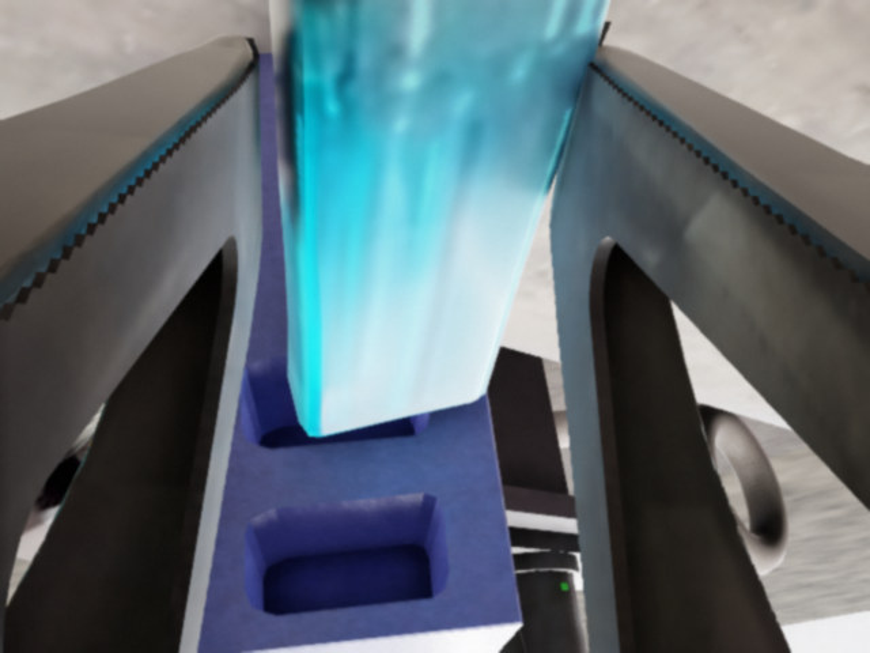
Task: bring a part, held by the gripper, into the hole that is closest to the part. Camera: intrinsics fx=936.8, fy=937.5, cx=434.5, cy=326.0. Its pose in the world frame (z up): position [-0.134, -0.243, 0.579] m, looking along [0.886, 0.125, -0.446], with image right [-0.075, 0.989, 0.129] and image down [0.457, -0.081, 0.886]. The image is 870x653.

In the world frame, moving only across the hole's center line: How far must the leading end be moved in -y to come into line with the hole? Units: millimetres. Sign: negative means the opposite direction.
+6
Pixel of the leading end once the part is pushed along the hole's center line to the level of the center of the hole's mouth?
(385, 417)
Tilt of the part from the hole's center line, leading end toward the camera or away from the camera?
Toward
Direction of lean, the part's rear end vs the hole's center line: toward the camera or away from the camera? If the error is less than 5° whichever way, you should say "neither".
Away
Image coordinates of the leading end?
(387, 387)
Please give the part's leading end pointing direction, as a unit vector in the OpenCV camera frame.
[-0.08, 0.55, 0.83]
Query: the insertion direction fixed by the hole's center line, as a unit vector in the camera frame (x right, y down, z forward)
[-0.07, 0.46, 0.89]
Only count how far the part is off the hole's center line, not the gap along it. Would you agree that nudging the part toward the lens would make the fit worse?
Yes
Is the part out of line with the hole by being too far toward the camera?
Yes
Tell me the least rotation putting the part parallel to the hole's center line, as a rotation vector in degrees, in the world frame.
[0, 6, 1]
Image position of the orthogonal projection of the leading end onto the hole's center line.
(334, 364)
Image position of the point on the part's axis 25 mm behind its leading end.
(396, 270)
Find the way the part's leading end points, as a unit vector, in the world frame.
[0.99, -0.02, 0.11]
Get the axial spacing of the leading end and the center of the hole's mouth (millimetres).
10
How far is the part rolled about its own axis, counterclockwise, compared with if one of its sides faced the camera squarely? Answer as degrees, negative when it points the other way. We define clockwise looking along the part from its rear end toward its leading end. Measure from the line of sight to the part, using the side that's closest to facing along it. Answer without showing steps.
+20
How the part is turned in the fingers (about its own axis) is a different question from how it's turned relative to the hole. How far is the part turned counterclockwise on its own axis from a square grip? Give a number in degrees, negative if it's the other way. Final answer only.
+18
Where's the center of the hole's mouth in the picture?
(335, 396)
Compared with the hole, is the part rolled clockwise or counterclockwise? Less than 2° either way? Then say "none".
Counterclockwise
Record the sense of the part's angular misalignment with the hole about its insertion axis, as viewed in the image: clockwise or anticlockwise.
anticlockwise
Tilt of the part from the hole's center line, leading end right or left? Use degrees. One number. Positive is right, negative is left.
0
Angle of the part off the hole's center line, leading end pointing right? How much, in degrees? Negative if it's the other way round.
0
